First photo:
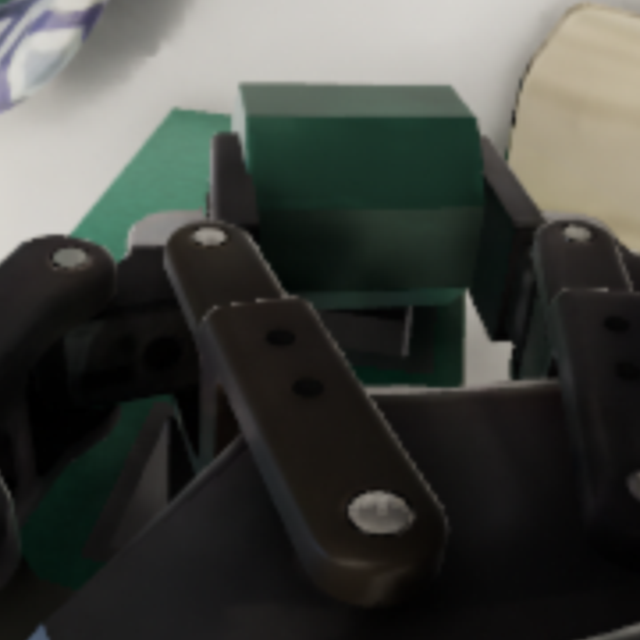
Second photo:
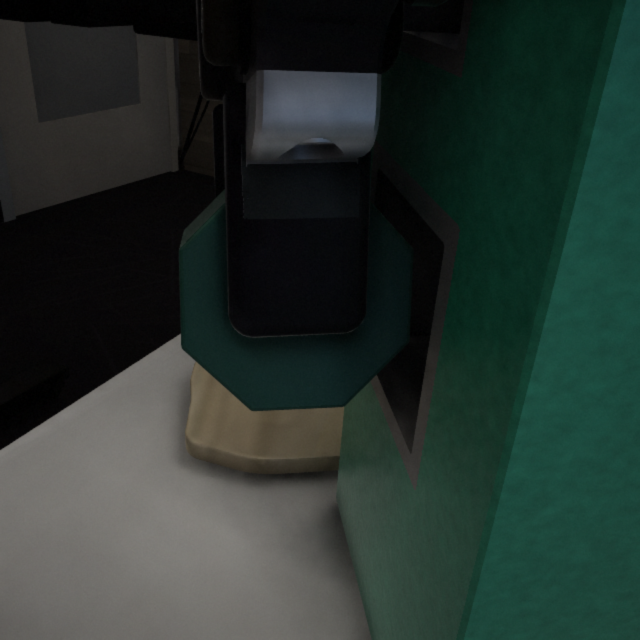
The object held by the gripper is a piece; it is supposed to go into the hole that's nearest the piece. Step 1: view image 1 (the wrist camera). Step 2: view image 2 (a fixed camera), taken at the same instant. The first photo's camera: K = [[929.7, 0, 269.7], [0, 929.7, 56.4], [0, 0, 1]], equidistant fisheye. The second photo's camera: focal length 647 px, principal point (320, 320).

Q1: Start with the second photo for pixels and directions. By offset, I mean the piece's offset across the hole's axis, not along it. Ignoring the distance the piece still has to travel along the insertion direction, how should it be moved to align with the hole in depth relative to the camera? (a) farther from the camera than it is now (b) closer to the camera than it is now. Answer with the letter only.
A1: b

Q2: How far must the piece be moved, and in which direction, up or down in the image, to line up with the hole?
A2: 4 mm down

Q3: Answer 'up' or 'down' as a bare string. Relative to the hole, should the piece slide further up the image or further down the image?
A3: down
